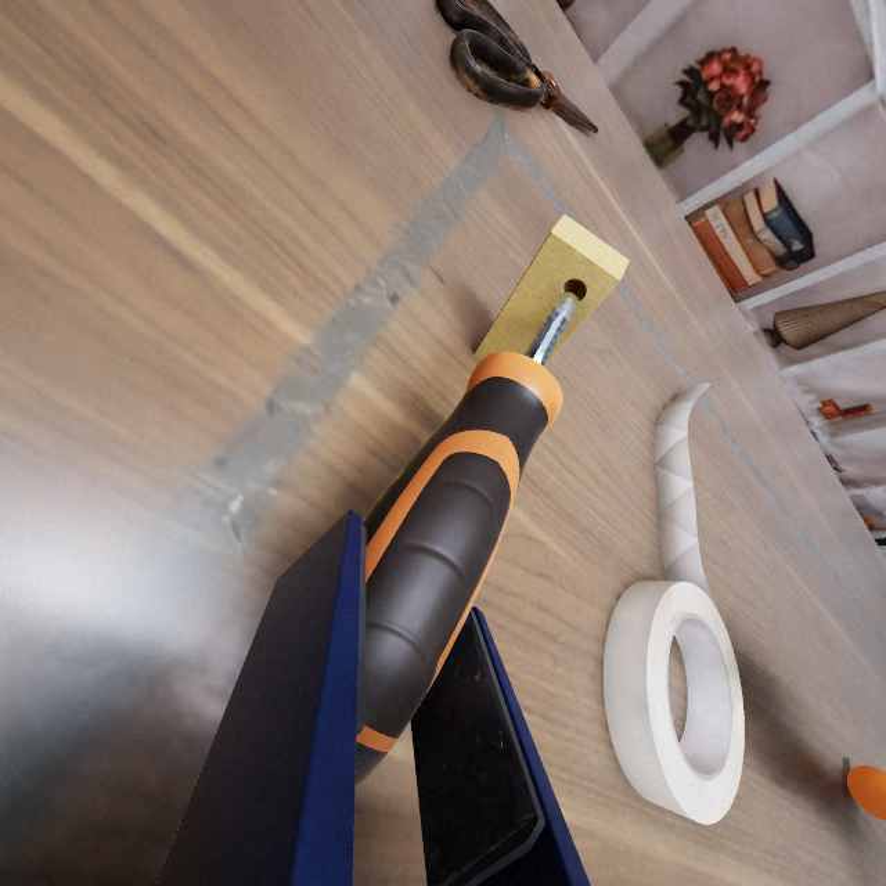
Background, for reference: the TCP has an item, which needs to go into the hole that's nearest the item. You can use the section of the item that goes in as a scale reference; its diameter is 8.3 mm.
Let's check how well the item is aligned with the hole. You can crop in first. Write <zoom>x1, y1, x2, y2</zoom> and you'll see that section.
<zoom>510, 230, 650, 370</zoom>
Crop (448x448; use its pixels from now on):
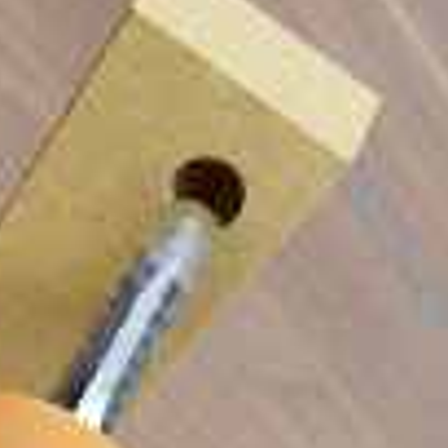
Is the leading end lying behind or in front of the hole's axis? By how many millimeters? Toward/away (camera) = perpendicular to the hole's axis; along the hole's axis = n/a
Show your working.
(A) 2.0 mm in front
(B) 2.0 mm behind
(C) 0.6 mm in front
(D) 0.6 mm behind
Leading end at (187, 228), hole at (205, 195)
Gap along the axis ≈ 5.2 mm
Pushed straight in, it lands at (198, 208)
Its miss has a component of 15.3 px away from the viewer
Scale that way ≈ 7.61 px/mm
Offset = 15.3 / 7.61 = 2.0 mm
Answer: B
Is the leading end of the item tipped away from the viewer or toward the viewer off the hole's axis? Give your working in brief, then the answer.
Leading end at (187, 228)
30 mm back along its center line: (96, 384)
If it were straight, that would be at (113, 356)
The difference has a component of 34.2 px away from the viewer
At about 7.44 px/mm, that's 34.2 / 7.44 = 4.6 mm
Its rear end leans asin(4.6 / 30) = 9° that way, so its leading end points toward the viewer
Answer: toward
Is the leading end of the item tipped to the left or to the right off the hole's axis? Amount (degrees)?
0°
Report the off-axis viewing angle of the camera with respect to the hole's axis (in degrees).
29°
